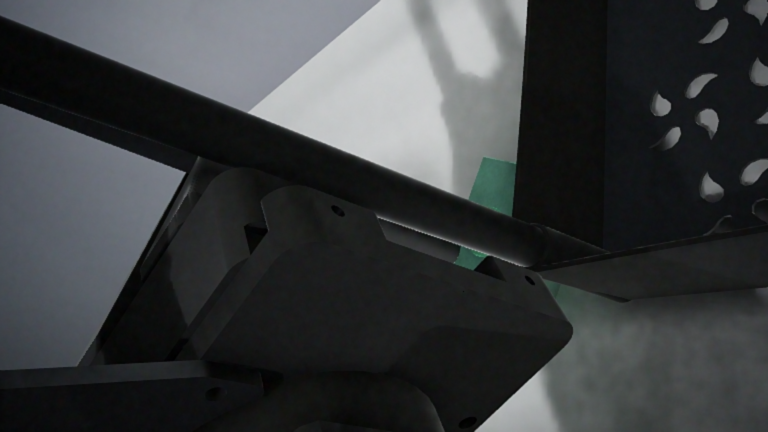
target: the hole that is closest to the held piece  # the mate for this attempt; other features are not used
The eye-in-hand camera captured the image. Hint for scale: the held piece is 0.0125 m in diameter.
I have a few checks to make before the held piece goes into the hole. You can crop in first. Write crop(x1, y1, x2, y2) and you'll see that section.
crop(350, 180, 520, 350)
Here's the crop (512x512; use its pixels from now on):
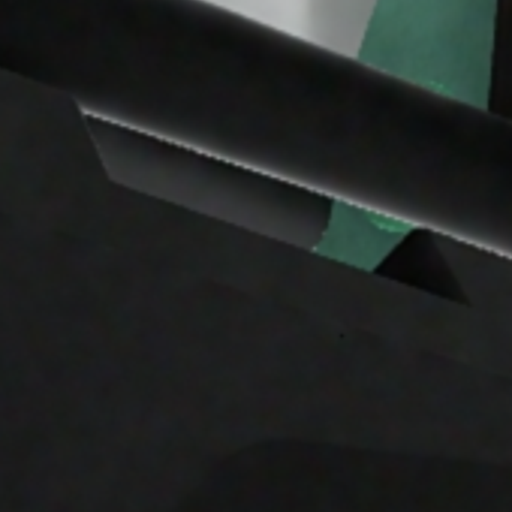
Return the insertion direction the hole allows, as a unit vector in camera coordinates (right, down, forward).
[0.77, 0.26, 0.58]
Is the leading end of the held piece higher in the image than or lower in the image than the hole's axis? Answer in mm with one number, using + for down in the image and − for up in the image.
10.7
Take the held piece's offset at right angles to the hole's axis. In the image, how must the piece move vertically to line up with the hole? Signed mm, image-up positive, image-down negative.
+10.7 mm
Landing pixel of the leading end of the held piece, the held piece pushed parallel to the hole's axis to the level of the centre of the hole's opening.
[379, 241]
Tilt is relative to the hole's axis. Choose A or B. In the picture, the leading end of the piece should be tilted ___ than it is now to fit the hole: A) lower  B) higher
B
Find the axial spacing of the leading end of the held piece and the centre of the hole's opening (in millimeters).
13.4 mm
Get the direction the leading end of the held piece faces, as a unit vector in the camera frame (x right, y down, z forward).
[0.78, 0.31, 0.55]
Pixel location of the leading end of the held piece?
[298, 214]
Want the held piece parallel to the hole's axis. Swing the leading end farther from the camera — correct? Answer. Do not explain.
yes
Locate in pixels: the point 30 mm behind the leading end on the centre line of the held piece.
[96, 135]
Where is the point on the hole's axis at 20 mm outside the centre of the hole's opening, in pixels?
[288, 111]
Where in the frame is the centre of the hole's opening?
[409, 156]
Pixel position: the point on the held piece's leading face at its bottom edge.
[278, 265]
